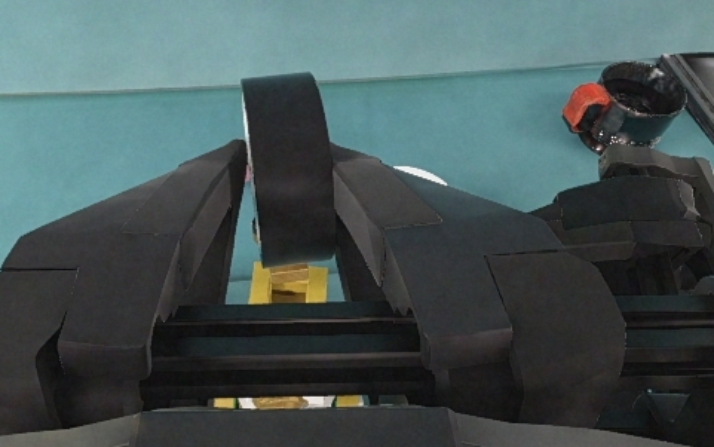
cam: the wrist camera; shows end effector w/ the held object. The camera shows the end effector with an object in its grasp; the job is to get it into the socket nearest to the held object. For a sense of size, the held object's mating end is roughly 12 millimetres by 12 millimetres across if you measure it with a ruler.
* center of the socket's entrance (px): x=287, y=297
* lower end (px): x=287, y=269
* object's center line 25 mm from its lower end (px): x=286, y=225
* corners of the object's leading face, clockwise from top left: x=268, y=257, x=301, y=253, x=306, y=281, x=272, y=286
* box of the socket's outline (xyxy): [266, 278, 308, 316]
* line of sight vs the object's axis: 31°
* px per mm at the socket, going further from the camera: 2.7
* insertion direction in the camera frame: [0.00, 0.63, 0.77]
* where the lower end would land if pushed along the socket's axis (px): x=287, y=286
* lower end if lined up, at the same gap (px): x=288, y=279
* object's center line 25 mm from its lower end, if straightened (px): x=288, y=226

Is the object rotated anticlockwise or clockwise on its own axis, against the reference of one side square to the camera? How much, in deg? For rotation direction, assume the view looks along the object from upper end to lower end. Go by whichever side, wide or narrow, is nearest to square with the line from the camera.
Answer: 7° anticlockwise

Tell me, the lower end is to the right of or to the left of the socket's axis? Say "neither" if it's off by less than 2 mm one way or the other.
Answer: neither

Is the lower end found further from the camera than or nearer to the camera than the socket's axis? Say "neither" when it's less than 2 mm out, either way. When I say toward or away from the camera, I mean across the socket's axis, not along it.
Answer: further

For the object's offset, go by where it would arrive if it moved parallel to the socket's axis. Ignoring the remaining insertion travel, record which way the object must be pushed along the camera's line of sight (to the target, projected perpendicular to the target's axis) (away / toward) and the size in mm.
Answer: Toward, 4 mm

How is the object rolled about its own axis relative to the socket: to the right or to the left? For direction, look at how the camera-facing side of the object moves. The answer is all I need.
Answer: right

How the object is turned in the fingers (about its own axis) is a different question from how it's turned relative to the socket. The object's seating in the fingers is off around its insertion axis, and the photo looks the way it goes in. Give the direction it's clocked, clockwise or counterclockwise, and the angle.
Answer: counterclockwise, 7°

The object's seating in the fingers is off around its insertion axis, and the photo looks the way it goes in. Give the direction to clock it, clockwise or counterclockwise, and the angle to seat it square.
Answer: clockwise, 7°

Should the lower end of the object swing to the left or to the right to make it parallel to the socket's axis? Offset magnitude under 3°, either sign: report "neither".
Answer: neither
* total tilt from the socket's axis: 2°
